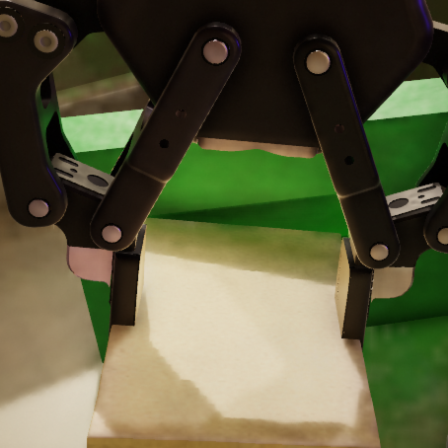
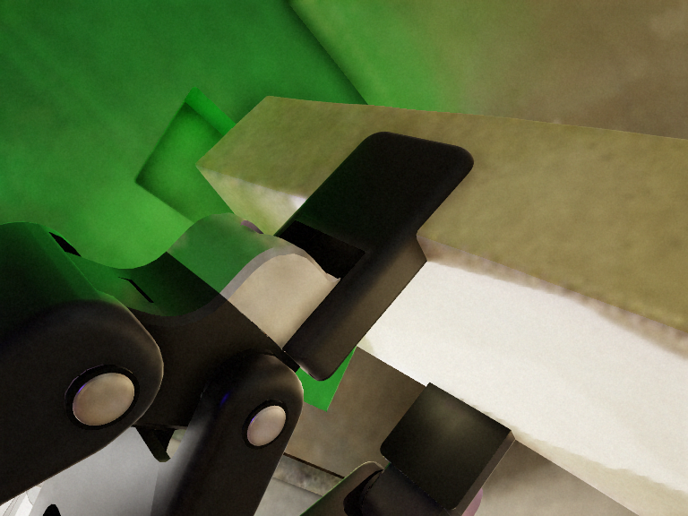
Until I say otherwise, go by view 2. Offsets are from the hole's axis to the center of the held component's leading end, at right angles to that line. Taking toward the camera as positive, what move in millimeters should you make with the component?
3.9 mm

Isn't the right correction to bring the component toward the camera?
Yes

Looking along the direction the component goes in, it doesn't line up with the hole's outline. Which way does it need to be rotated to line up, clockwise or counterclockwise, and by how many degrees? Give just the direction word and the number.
counterclockwise 11.7

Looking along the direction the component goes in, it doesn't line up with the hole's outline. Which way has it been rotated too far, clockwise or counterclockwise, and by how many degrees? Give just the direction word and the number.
clockwise 11.7

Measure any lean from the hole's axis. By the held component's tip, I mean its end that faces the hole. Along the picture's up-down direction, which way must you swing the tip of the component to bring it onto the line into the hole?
Downward

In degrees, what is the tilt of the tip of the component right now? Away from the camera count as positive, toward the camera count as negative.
+2.0°

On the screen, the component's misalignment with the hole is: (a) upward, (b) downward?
(b) downward

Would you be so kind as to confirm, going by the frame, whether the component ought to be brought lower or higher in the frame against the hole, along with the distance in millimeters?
Higher, 2.2 mm

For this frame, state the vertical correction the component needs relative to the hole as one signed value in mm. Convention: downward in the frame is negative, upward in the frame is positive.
+2.2 mm
